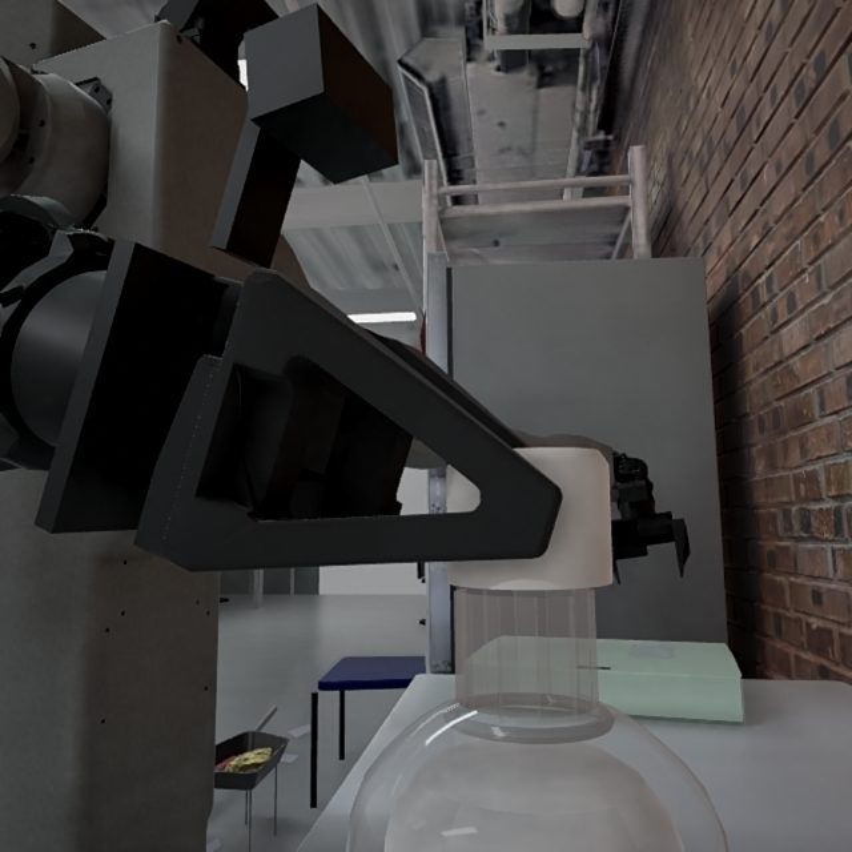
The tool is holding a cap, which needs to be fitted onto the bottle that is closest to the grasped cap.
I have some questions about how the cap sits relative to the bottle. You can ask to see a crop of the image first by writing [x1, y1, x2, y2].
[370, 370, 680, 680]
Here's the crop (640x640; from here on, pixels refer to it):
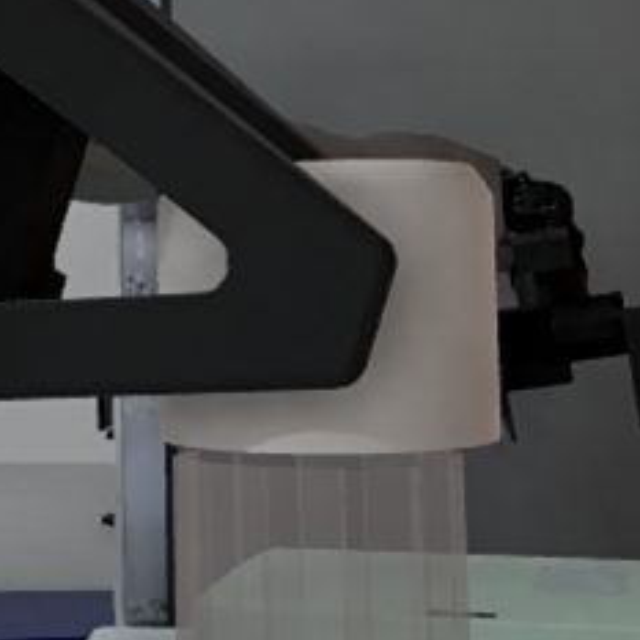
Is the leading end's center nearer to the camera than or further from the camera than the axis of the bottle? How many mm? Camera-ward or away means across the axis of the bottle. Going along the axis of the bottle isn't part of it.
Unclear from this view: probably between 10 mm nearer and 5 mm further. I'd look again from closer, or from another side.
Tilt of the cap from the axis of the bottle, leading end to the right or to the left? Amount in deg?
0.3 deg right
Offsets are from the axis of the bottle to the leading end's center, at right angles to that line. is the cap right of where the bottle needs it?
yes
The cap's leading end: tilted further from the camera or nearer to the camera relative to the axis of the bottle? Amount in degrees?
1.2 deg further
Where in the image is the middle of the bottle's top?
(317,455)
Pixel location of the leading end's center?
(326,436)
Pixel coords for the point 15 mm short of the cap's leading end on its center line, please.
(321,299)
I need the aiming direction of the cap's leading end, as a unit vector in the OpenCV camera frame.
[0.02, 0.99, -0.12]
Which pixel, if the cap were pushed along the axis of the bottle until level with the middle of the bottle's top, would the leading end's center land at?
(326,457)
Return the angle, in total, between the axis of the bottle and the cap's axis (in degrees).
1.3
